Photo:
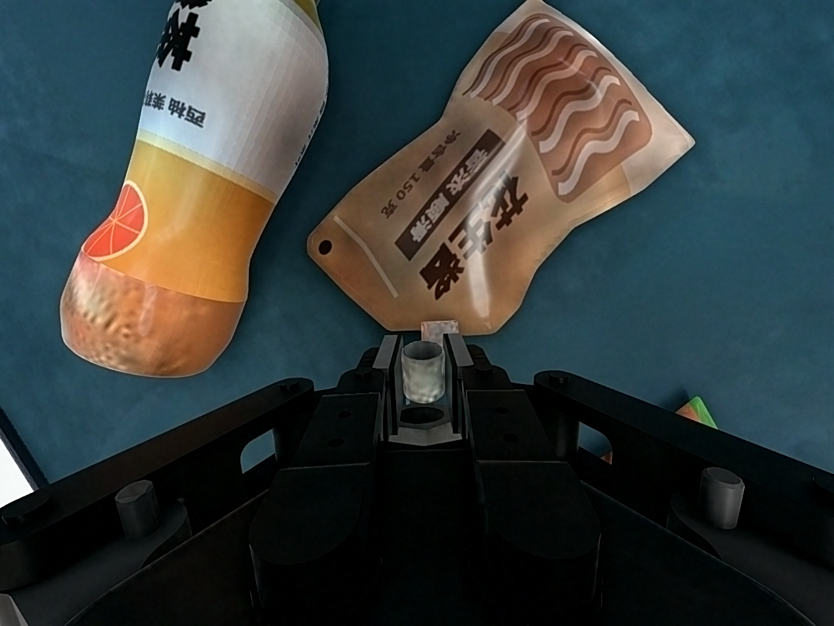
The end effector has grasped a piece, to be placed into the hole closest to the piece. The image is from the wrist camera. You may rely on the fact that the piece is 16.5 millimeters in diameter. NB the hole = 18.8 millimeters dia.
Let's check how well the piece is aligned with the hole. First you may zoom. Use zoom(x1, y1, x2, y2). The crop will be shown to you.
zoom(350, 320, 490, 460)
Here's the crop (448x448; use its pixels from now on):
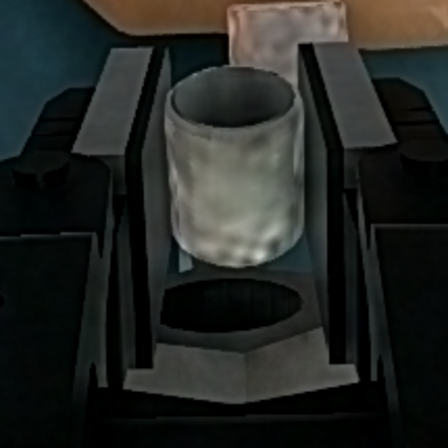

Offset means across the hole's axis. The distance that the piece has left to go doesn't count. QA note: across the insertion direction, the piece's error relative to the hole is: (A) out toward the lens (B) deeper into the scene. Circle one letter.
B

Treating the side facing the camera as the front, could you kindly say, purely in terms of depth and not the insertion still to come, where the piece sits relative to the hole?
Behind it

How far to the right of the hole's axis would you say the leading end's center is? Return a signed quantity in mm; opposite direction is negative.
2.1

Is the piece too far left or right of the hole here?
right

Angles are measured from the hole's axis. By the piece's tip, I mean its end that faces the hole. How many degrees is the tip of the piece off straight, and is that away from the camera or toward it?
22.3°, away from the camera

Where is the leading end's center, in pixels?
[238, 229]

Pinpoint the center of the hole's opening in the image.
[224, 303]

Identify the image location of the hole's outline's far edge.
[223, 278]

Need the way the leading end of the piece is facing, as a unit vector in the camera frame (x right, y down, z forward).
[0.04, 0.90, 0.43]

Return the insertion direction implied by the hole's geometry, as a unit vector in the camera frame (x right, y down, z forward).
[0.04, 1.00, 0.06]

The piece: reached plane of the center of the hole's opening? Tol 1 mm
No
